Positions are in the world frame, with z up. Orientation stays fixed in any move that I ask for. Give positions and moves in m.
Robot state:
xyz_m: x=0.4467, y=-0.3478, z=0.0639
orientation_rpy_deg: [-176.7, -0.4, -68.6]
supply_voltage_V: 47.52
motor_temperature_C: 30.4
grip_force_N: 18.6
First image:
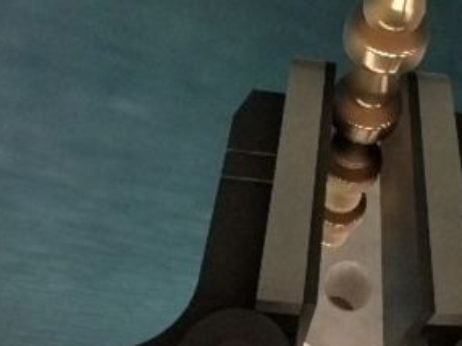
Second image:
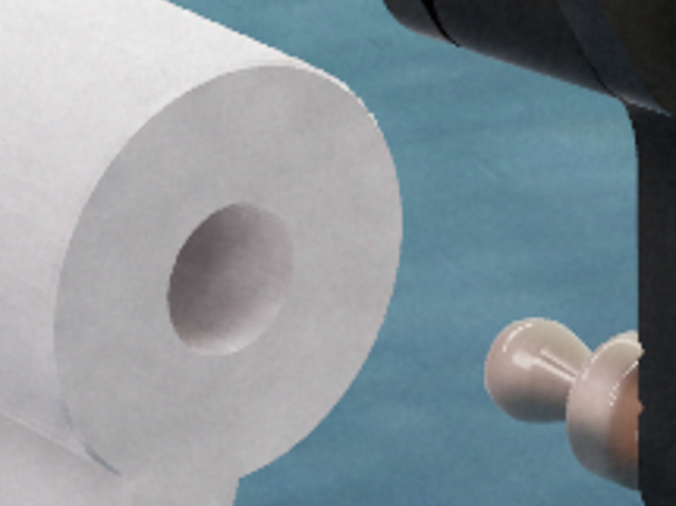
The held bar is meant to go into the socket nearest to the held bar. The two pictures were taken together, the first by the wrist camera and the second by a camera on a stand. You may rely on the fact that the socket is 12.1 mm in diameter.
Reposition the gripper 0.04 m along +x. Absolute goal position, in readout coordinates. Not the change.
x=0.4867, y=-0.3478, z=0.0639
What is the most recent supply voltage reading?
47.52 V
